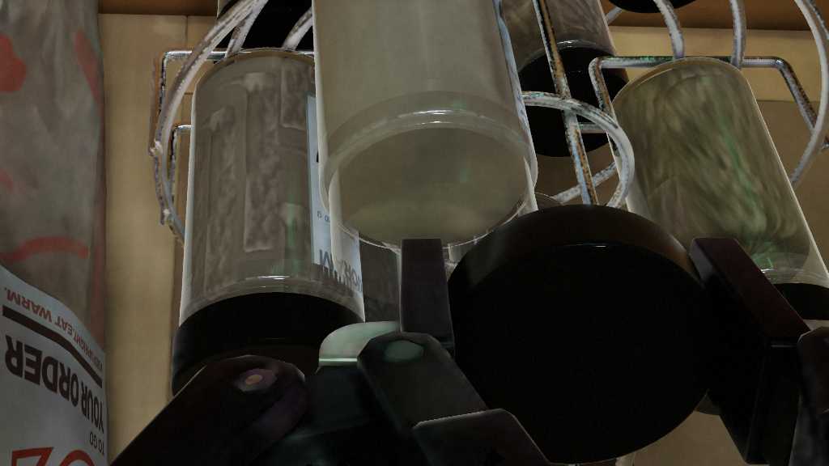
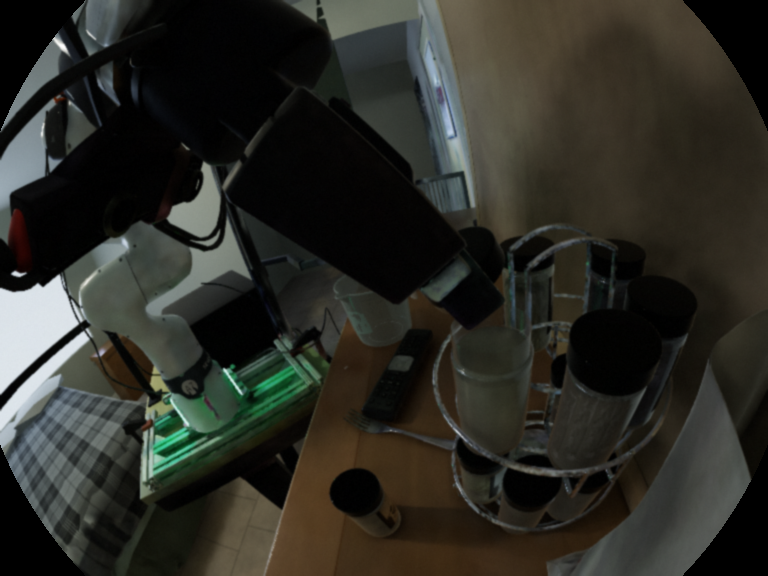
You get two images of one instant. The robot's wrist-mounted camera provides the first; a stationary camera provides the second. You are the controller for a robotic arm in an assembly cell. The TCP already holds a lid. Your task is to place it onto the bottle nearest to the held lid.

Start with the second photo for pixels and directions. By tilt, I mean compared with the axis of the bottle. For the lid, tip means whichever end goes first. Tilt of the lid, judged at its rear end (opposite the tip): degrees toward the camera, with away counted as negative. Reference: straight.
12°

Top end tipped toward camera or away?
toward

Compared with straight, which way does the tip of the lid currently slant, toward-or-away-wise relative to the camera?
Away from the camera

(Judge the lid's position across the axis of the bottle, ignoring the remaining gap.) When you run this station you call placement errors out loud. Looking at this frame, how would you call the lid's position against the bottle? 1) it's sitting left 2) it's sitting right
1

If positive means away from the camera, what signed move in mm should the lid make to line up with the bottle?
-18 mm

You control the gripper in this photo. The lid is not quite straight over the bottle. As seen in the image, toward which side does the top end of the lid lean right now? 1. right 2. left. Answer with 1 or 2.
2

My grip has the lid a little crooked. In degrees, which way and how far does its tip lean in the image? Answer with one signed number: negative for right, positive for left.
-21°
